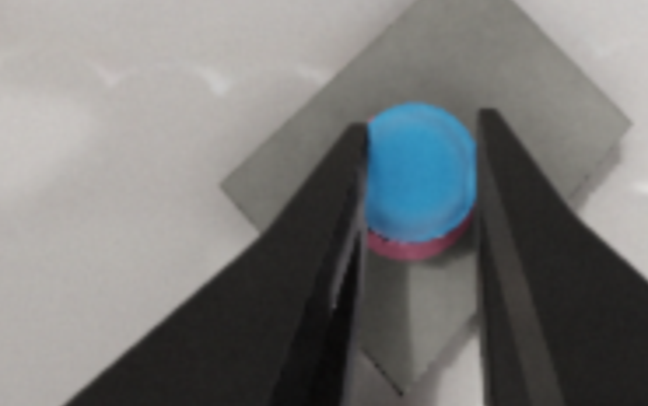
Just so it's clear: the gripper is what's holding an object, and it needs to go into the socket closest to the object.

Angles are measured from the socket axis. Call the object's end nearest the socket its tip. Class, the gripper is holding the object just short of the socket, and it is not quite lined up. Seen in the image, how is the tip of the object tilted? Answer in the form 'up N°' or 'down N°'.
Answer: down 7°
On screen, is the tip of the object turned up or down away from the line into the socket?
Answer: down
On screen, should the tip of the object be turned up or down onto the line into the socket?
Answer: up
